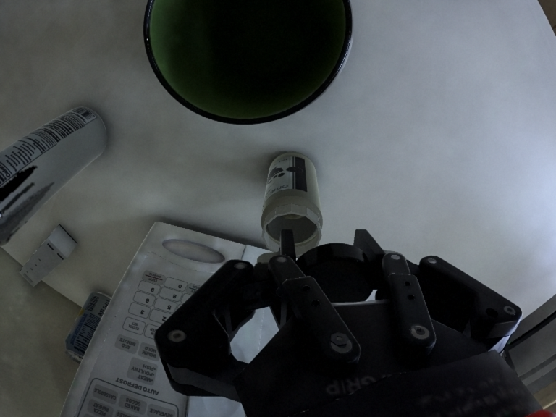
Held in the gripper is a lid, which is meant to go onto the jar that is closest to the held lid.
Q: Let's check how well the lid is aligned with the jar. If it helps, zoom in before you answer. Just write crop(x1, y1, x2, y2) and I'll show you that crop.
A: crop(210, 120, 450, 360)
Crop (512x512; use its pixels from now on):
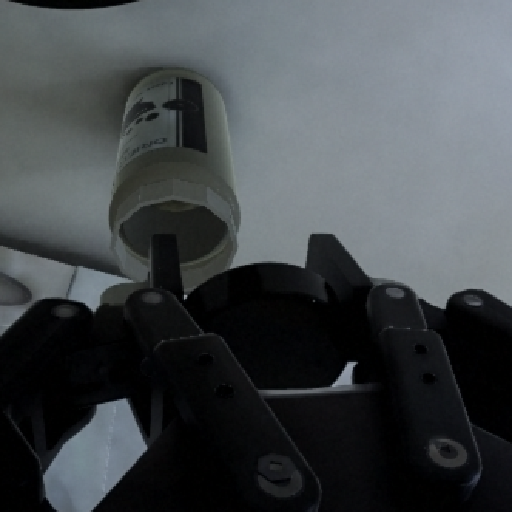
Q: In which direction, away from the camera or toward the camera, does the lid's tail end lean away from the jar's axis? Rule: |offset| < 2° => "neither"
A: Toward
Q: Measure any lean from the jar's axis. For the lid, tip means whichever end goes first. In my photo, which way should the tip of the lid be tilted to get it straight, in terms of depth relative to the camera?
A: Toward the camera
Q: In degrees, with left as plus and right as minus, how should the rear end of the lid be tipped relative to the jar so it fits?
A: +4°
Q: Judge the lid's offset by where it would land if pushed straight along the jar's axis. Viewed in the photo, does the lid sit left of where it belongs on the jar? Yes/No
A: No
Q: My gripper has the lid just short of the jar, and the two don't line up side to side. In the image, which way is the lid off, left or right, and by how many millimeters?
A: Right, 21.6 mm
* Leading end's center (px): (256, 330)
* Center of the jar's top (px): (174, 248)
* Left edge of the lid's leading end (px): (170, 339)
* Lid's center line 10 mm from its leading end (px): (263, 358)
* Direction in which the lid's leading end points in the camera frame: [-0.01, -0.50, 0.87]
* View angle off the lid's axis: 45°
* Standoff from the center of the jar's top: 35.5 mm
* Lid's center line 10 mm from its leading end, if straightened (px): (260, 361)
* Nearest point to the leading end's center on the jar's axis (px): (172, 337)
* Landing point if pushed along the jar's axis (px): (245, 241)
